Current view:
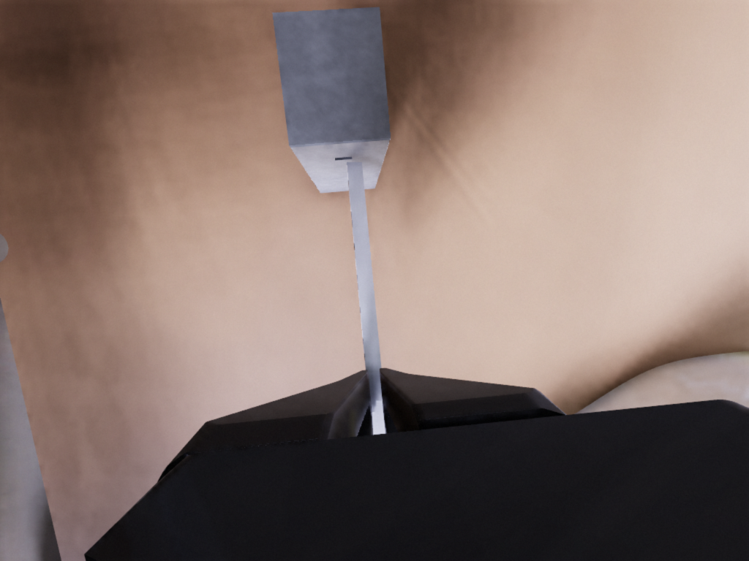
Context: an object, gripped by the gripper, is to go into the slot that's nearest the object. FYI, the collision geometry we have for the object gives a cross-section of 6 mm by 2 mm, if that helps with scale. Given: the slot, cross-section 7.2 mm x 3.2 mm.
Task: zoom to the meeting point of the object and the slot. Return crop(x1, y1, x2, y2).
crop(310, 110, 420, 220)
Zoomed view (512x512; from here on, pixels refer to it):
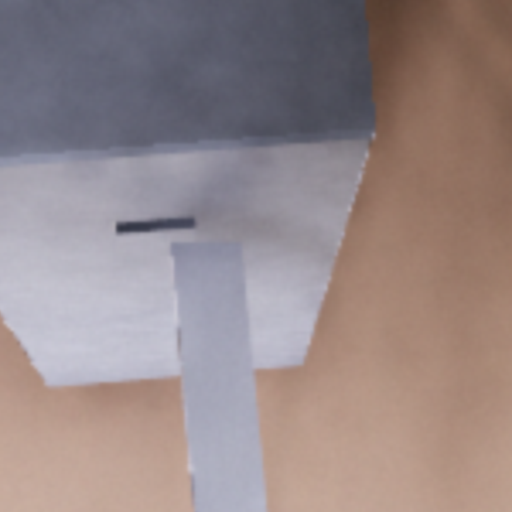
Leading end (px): [205, 247]
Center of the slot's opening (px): [155, 225]
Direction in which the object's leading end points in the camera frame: [-0.10, -0.99, 0.05]
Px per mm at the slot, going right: 11.4
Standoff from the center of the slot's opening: 3.4 mm
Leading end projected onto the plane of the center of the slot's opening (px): [201, 206]
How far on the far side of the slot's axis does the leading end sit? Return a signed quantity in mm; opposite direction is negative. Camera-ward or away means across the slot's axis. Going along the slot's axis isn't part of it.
-4.3
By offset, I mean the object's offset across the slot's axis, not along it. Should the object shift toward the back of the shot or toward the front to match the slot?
Toward the back
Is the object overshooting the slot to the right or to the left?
right
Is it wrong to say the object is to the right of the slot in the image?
No
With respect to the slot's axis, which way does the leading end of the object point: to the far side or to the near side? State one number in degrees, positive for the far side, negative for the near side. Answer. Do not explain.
10
